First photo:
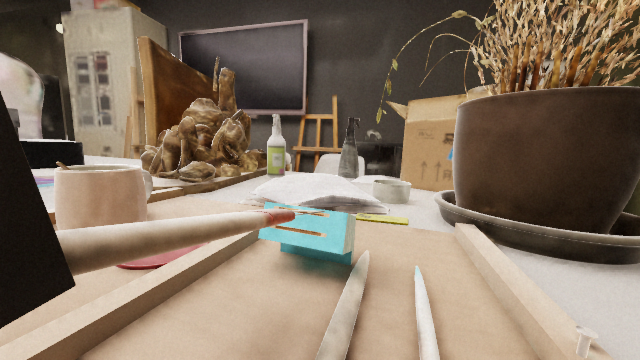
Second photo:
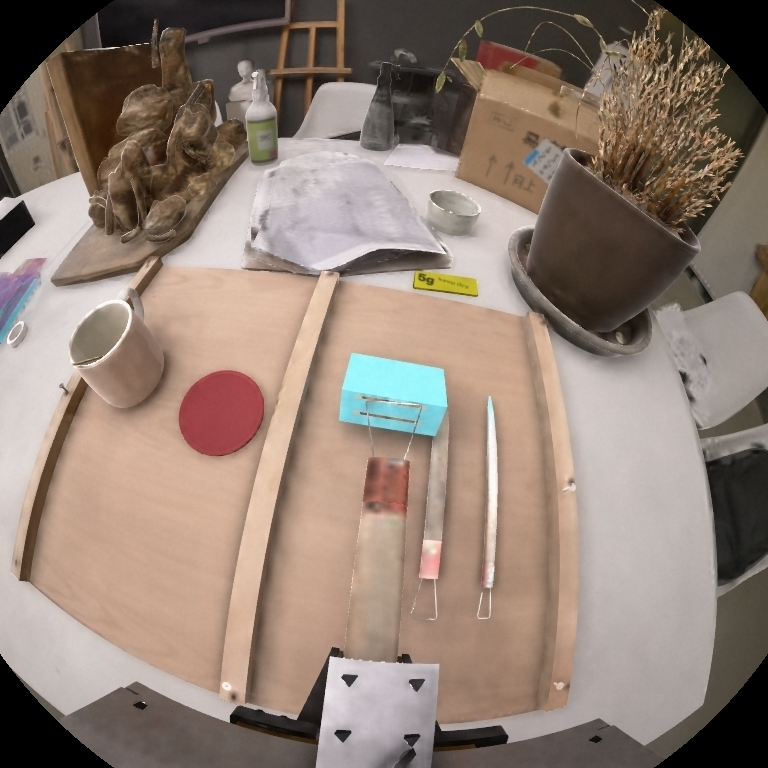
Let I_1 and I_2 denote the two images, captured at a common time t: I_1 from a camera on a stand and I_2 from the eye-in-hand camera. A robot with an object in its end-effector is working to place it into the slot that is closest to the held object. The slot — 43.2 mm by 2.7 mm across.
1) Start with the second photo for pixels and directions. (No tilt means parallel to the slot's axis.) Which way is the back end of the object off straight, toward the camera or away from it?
Away from the camera, by 9.0°.

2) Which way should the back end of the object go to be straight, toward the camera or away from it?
Toward the camera, by 9.0°.

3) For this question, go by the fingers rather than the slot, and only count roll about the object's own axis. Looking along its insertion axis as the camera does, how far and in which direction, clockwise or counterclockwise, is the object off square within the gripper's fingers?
It's 2.1° counterclockwise off square in the fingers.

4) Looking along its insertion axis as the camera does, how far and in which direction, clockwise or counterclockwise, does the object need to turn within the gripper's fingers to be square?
It needs to turn 2.1° clockwise in the fingers.

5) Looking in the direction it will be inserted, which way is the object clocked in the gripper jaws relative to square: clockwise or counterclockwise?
Counterclockwise

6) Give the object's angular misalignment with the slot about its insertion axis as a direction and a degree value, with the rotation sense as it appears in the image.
anticlockwise 6.8 deg

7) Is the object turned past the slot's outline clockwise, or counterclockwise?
counterclockwise

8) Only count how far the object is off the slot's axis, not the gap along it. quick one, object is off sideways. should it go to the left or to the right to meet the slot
to the left

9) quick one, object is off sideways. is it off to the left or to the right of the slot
to the right

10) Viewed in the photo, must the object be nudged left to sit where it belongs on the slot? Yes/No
Yes
